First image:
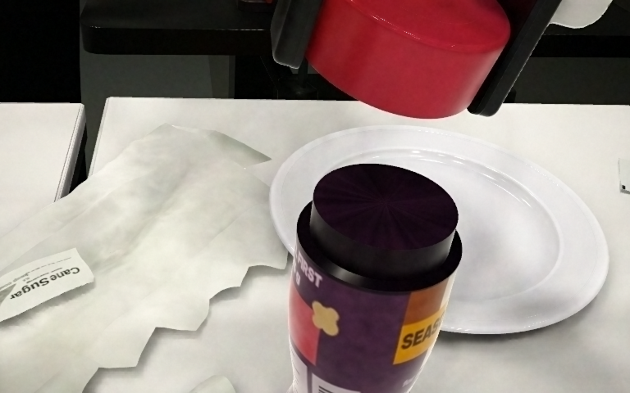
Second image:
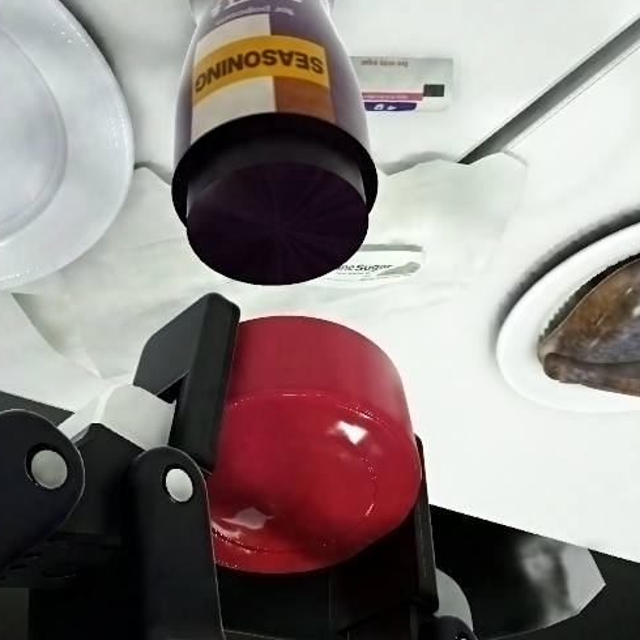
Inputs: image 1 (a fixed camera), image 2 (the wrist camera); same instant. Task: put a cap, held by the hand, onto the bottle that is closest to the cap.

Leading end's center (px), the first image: [386, 56]
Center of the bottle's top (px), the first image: [385, 202]
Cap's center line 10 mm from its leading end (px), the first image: [401, 23]
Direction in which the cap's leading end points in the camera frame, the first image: [-0.31, 0.67, 0.67]
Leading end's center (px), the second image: [282, 410]
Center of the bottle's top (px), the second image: [278, 229]
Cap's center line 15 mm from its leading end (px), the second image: [285, 470]
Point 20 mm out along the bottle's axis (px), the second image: [283, 298]
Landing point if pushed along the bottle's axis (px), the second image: [273, 255]
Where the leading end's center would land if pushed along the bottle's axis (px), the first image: [363, 187]

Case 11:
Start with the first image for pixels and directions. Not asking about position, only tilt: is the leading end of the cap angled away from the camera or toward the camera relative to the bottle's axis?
Away

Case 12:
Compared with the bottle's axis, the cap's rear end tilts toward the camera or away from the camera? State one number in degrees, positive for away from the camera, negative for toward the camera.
-7

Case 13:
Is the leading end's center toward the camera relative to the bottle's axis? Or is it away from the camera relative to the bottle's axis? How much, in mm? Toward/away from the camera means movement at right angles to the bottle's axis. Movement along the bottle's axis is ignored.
5.9 mm away

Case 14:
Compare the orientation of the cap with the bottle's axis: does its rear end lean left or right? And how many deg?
14° right

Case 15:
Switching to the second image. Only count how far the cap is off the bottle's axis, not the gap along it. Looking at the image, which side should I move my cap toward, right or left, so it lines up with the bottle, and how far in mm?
Right, 1.6 mm

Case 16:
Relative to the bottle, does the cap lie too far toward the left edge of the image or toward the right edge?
It lies too far toward the left edge.

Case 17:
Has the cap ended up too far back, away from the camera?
Yes

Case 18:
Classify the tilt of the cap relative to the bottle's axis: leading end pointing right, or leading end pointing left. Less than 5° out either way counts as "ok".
ok
